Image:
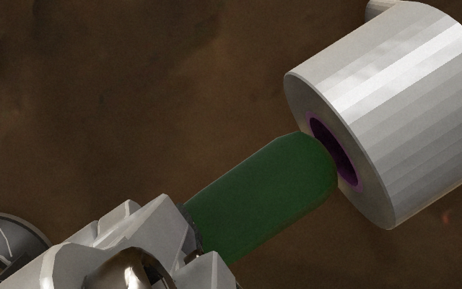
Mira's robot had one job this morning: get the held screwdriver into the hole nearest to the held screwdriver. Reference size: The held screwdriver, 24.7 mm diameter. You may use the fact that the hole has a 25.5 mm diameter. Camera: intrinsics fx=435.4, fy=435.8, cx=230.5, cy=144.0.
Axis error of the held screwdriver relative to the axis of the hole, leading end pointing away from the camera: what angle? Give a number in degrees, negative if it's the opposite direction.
0

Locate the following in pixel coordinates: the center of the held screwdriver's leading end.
x=325, y=153

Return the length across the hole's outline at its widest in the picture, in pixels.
83

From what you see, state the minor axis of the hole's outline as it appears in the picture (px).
18

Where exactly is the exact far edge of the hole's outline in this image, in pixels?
x=325, y=156

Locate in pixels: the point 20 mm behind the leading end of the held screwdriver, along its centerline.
x=272, y=189

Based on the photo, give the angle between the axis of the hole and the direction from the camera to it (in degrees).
77

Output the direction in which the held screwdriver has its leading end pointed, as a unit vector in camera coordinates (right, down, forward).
[0.84, -0.54, 0.03]

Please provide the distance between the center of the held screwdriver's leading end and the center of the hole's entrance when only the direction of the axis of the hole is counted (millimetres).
2.5

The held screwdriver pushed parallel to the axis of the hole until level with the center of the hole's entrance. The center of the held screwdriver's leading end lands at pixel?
x=332, y=149

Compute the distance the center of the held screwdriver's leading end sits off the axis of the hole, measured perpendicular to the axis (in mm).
1.7
